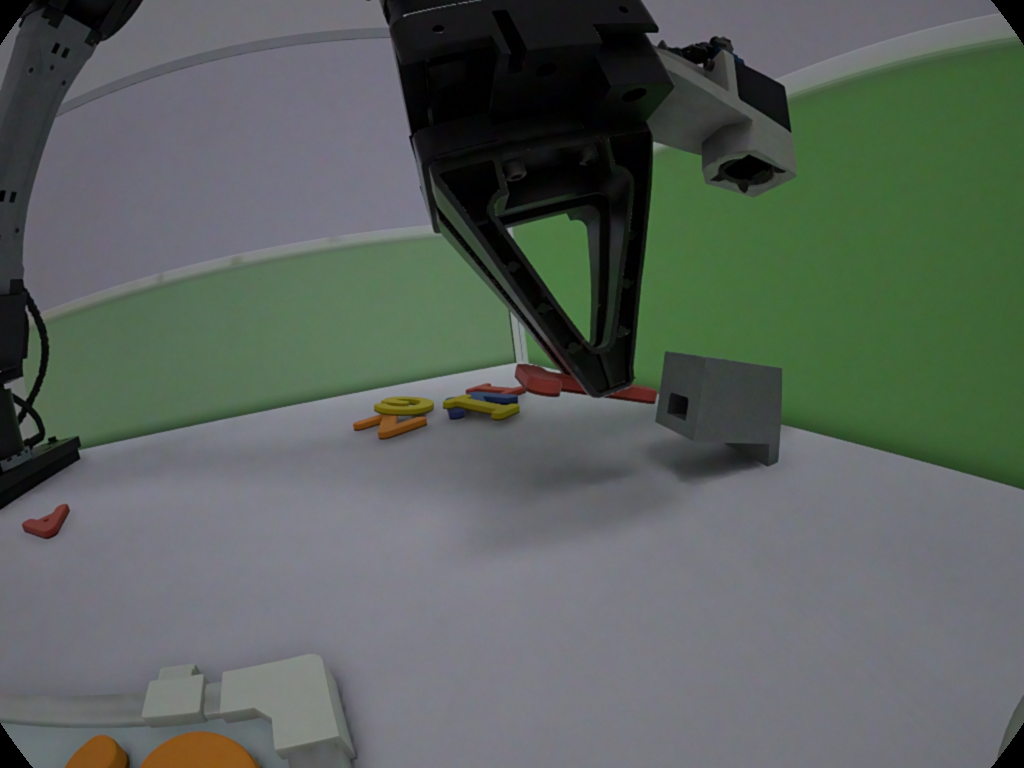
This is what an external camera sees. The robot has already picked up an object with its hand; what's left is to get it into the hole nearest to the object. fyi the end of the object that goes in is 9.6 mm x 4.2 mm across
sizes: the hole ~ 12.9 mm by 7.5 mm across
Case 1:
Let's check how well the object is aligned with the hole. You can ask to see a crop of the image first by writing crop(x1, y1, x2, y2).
crop(510, 330, 710, 530)
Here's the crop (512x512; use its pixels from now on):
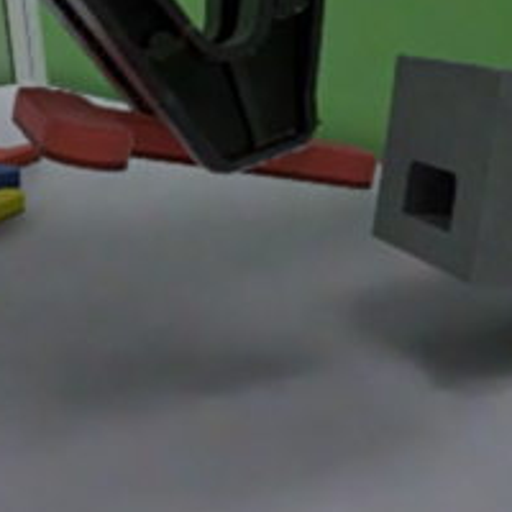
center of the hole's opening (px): [429, 194]
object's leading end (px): [371, 168]
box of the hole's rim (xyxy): [402, 158, 459, 233]
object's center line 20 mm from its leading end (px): [223, 146]
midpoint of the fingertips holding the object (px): [243, 155]
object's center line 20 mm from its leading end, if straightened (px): [222, 155]
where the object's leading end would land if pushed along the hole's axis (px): [441, 174]
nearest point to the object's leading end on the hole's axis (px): [360, 189]
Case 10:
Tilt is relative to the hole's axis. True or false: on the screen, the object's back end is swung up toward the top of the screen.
True
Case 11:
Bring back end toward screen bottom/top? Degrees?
Toward screen bottom, 3.1°
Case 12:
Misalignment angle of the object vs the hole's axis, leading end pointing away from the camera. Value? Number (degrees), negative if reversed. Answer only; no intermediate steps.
-0.5
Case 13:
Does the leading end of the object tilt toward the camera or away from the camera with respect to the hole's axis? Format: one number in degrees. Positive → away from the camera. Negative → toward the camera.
-0.5
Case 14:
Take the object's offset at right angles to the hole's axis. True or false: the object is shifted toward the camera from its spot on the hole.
True
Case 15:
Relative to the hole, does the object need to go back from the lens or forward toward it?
Back from the lens, 2.6 mm.
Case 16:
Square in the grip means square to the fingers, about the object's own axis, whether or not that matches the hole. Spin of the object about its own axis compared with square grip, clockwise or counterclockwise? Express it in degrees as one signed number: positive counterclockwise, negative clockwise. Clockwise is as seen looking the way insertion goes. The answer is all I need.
-6.8
